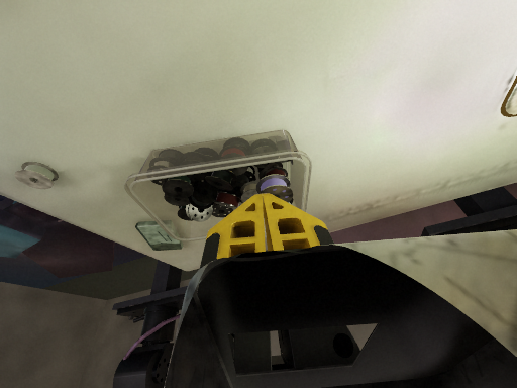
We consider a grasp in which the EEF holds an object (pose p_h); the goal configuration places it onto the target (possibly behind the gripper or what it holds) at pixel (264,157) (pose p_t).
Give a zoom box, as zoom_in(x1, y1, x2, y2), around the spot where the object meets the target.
zoom_in(220, 120, 330, 230)
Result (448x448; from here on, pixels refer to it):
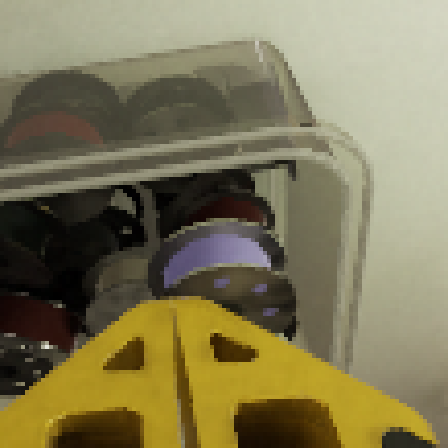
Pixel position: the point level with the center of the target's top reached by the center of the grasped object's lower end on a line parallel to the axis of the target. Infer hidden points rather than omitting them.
(189, 122)
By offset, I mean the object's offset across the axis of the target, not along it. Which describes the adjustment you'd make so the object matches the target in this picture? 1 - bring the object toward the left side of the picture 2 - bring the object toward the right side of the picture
1
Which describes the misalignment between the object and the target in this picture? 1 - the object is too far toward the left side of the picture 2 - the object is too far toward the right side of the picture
2
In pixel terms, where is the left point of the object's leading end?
(146, 281)
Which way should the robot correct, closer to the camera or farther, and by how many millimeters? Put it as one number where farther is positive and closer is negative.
+6.5 mm
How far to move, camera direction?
6.5 mm away from the camera.
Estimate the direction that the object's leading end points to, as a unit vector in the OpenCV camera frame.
[-0.10, -0.77, 0.63]
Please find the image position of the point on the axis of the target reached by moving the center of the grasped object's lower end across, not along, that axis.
(203, 298)
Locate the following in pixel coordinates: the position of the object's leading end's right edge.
(285, 256)
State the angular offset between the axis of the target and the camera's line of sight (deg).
42 deg
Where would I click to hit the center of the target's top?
(179, 152)
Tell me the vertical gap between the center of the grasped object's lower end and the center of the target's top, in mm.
33.8 mm
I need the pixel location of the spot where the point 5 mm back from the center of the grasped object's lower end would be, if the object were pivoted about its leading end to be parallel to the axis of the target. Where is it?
(220, 294)
